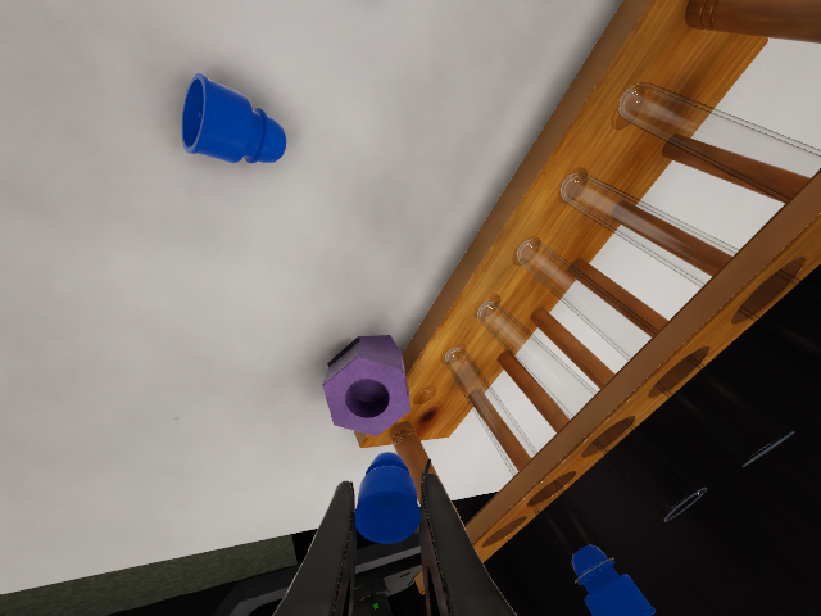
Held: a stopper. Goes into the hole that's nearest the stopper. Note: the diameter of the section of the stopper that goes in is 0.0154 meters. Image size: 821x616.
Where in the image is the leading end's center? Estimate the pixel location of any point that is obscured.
(387, 462)

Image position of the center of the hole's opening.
(367, 398)

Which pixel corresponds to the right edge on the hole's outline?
(389, 399)

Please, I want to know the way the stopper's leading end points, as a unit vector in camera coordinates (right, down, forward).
[-0.06, -0.29, 0.96]

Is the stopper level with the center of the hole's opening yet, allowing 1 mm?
no

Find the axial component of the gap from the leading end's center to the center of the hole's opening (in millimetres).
40.1

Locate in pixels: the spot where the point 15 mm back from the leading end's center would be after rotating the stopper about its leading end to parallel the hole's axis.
(387, 502)

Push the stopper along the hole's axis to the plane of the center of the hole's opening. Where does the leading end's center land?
(388, 392)

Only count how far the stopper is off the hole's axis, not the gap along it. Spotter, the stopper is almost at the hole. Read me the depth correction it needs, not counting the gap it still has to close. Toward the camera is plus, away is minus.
-3.1 mm

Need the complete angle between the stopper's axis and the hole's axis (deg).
1
